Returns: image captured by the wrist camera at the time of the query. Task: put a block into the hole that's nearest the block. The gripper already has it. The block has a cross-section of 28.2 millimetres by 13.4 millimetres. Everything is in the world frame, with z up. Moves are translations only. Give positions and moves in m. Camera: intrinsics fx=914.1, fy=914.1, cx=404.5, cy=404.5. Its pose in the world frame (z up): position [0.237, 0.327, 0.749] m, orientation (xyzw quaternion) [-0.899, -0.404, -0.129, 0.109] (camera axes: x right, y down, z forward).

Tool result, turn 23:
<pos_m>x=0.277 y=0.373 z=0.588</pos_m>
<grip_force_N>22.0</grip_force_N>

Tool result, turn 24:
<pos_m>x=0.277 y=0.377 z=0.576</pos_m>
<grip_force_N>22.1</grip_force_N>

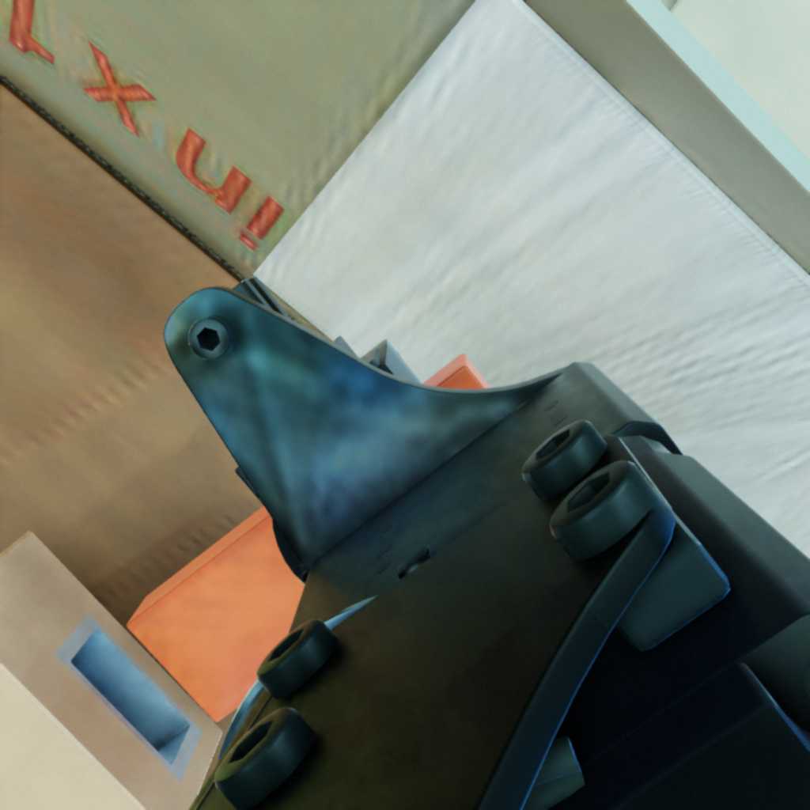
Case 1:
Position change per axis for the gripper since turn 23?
x=0.000 y=0.004 z=-0.012
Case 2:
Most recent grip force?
22.1 N
